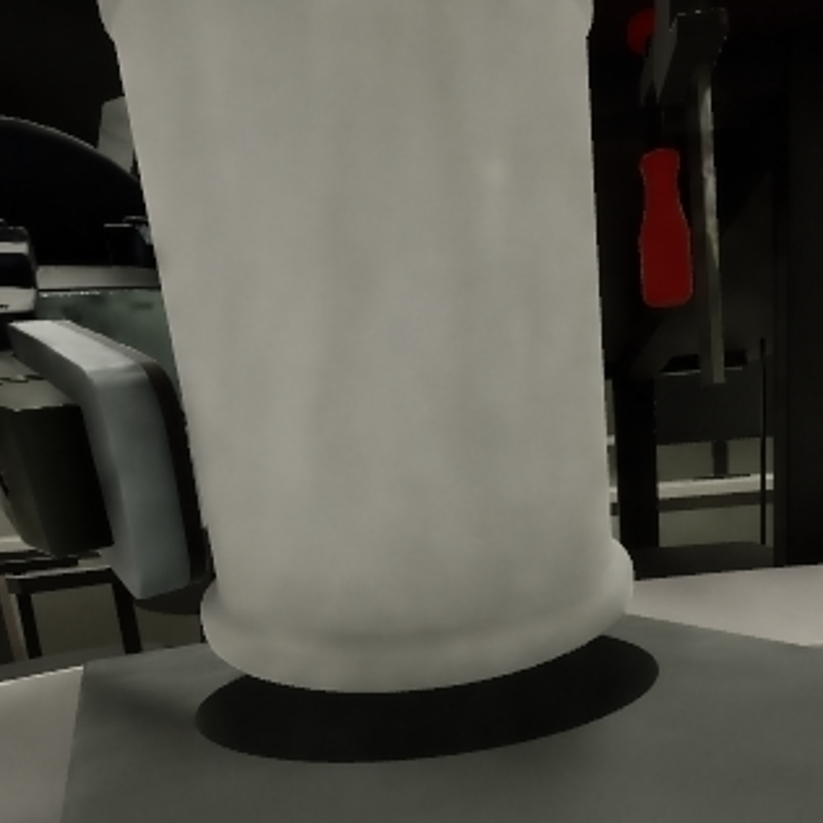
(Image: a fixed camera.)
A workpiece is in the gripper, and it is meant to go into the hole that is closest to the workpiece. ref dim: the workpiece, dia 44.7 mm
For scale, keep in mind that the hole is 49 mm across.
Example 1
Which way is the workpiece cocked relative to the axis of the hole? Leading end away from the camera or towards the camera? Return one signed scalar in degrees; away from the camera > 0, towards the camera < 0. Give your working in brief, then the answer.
Leading end at (425, 597)
50 mm back along its center line: (361, 13)
If it were straight, that would be at (372, 77)
The difference has a component of 80.9 px towards the camera
At about 7.35 px/mm, that's 80.9 / 7.35 = 11.0 mm
Its tail end leans asin(11.0 / 50) = 13° that way, so its leading end points away from the camera
Final answer: 13
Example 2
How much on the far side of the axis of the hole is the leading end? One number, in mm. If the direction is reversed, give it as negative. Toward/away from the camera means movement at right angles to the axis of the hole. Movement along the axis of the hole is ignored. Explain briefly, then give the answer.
Leading end at (425, 597), hole at (433, 674)
Gap along the axis ≈ 8.6 mm
Pushed straight in, it lands at (433, 672)
Its miss has a component of 1.2 px away from the camera
Scale that way ≈ 2.3 px/mm
Offset = 1.2 / 2.3 = 0.5 mm
Final answer: 0.5
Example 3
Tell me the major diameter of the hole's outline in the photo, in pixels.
466 px
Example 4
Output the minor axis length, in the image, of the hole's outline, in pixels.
126 px
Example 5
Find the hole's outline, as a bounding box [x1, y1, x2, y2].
[196, 627, 659, 762]
